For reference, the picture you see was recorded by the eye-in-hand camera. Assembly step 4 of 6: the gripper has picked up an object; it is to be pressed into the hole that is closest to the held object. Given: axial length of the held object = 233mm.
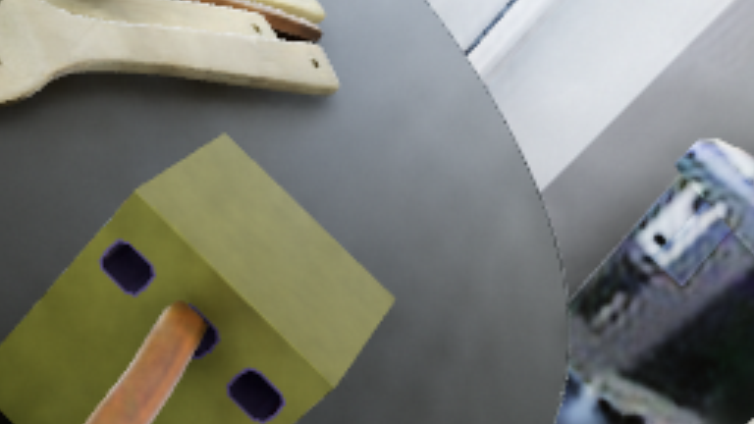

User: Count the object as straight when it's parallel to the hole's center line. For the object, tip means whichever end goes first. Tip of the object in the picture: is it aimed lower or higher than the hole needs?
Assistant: higher
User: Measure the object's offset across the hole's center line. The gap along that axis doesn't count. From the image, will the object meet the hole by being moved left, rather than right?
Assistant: No
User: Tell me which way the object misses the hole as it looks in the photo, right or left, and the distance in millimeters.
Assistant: Left, 1.0 millimeters
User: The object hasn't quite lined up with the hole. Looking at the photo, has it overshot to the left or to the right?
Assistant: It has overshot to the left.
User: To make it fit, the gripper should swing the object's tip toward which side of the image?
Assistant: Right
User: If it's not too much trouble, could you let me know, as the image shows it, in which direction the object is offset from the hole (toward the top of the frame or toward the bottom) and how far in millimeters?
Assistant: Toward the top of the frame, 3.0 mm
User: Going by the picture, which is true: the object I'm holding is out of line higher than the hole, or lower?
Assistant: higher
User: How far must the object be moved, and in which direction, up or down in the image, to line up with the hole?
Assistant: 3.0 mm down
